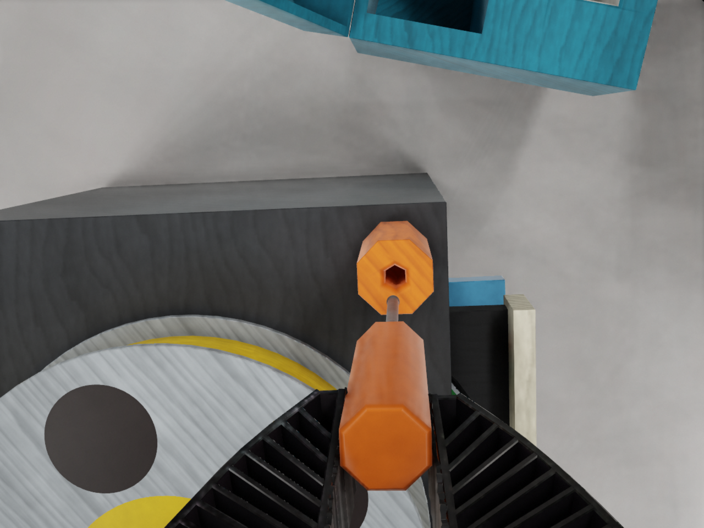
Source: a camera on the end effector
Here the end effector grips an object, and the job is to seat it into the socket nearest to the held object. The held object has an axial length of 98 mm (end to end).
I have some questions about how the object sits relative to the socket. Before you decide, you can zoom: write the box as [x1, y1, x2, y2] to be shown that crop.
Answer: [340, 240, 440, 340]
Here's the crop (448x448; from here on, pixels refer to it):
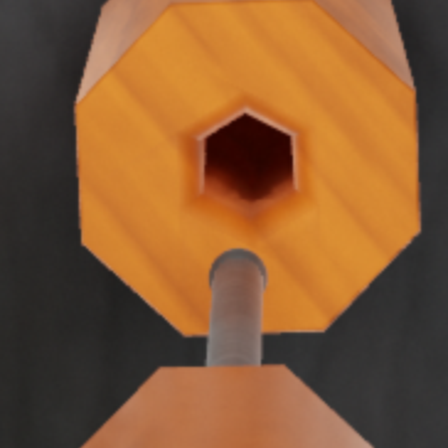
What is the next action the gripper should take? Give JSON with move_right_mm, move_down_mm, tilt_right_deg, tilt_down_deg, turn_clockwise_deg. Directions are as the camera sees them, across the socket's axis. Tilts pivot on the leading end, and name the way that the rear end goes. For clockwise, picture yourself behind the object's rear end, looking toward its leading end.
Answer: {"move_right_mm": 0.5, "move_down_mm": -3.5, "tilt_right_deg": 1, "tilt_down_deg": -1, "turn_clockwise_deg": 0}
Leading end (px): (238, 271)
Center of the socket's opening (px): (247, 168)
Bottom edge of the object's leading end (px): (238, 299)
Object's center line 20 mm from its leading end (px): (234, 354)
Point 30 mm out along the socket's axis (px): (247, 270)
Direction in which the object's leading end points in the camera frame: [0.06, -0.19, 0.98]
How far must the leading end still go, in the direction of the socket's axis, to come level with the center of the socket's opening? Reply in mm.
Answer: Can't tell exactly from nearly end-on: probably 5 to 29 mm. A side view would help.
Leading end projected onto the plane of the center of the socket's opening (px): (239, 221)
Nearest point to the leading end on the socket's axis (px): (247, 214)
